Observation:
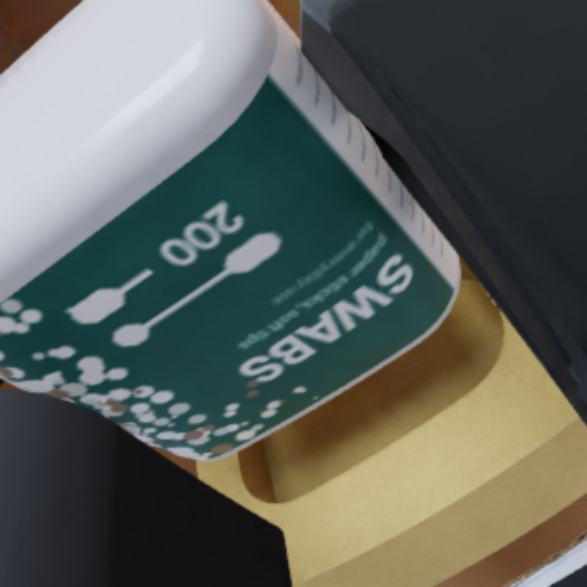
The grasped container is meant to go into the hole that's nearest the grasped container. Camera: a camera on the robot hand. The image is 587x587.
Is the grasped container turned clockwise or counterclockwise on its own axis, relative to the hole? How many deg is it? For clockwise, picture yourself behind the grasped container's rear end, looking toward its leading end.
clockwise, 2°
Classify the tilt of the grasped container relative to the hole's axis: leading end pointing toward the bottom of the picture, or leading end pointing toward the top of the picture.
up
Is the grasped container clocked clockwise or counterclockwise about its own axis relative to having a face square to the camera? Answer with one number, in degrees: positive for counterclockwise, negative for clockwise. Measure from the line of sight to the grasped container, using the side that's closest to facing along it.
-25
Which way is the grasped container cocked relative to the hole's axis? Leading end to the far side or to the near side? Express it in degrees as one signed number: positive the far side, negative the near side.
12
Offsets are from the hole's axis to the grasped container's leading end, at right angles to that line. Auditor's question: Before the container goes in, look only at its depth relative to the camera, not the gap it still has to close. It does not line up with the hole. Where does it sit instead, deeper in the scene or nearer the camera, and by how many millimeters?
Nearer the camera, 3.3 mm
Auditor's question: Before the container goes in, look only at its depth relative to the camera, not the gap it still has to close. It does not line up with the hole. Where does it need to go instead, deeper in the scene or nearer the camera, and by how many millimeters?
Deeper in the scene, 3.3 mm
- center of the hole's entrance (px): [354, 374]
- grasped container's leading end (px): [287, 312]
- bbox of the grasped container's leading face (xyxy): [152, 168, 460, 461]
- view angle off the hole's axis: 44°
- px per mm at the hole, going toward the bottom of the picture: 4.8
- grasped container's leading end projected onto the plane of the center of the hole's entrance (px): [364, 380]
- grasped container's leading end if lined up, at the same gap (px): [277, 307]
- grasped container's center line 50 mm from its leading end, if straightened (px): [89, 127]
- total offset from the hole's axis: 3.4 mm
